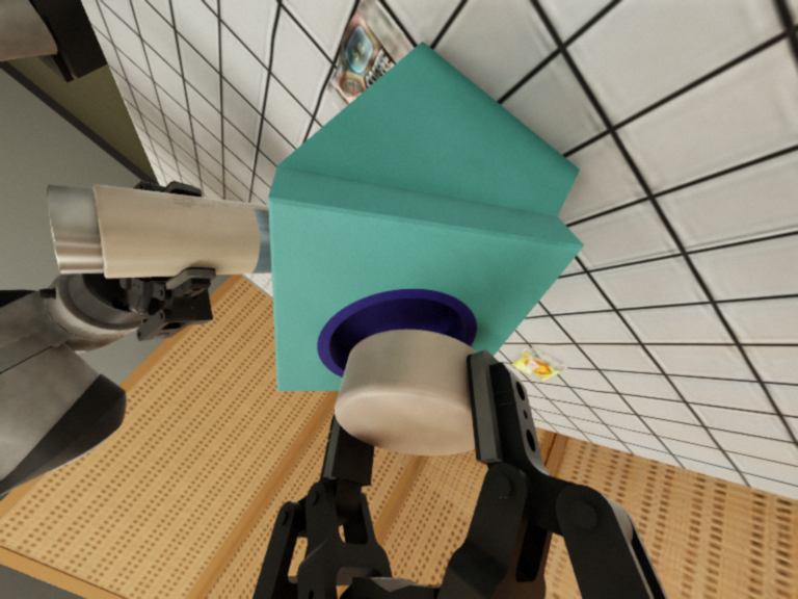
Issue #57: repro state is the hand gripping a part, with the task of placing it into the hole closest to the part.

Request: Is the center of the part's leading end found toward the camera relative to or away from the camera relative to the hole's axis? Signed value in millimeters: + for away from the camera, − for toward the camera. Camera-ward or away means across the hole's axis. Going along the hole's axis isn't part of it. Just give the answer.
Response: +1.6
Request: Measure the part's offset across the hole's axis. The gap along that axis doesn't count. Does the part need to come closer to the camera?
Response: Yes.
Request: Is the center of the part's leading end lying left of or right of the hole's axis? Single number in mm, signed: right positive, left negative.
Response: +5.6
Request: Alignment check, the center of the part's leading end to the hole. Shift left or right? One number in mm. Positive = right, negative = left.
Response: -5.6
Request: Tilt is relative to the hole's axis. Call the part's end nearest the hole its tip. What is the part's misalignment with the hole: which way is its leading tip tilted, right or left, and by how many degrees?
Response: Right, 15 degrees
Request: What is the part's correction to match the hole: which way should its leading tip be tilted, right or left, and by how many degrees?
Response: Left, 15 degrees
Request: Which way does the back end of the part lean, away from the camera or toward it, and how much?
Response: Toward the camera, 3 degrees.
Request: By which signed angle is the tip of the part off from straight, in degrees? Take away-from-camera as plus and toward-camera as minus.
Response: +3°
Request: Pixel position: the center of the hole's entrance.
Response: (399, 345)
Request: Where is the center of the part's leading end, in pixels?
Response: (416, 372)
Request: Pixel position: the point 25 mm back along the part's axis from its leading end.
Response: (411, 426)
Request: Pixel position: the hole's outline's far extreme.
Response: (406, 378)
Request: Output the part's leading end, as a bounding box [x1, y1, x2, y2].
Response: [348, 328, 487, 404]
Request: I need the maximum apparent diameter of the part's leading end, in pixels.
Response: 140 px
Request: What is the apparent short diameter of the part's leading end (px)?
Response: 74 px
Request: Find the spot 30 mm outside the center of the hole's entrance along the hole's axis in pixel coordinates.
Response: (409, 403)
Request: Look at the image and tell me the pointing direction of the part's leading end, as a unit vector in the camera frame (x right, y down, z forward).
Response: [0.12, -0.71, 0.69]
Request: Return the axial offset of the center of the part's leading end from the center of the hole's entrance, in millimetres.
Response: 15.2 mm
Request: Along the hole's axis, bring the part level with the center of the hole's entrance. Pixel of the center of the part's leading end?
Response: (410, 345)
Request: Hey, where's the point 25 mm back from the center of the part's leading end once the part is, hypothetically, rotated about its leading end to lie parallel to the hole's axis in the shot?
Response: (427, 426)
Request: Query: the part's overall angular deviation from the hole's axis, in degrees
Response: 15 degrees
